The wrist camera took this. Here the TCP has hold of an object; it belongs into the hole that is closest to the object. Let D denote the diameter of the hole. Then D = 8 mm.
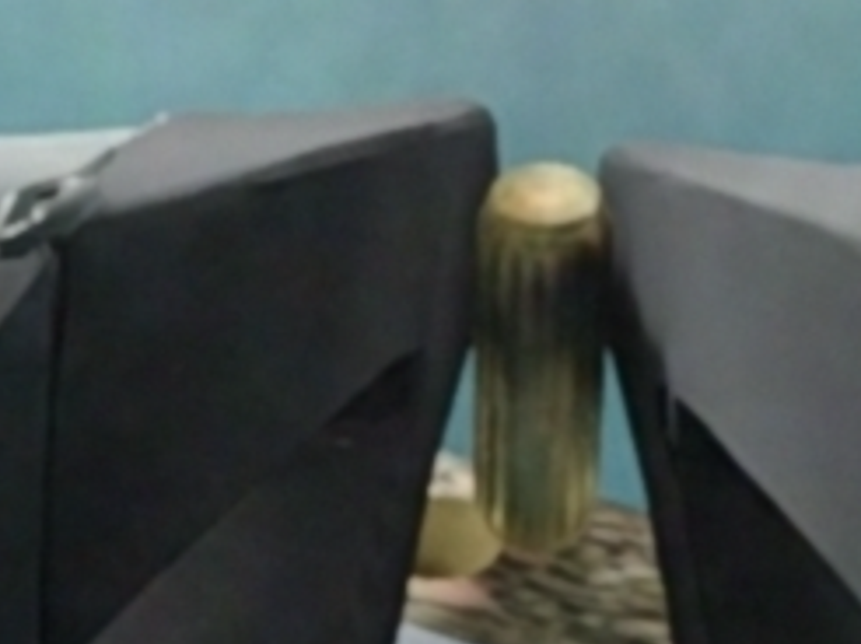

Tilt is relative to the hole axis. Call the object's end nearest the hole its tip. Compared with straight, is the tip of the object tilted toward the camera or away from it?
The tip is tilted 5° away from the camera.
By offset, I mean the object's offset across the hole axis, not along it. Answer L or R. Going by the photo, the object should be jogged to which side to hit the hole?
L
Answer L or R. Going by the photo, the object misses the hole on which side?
R
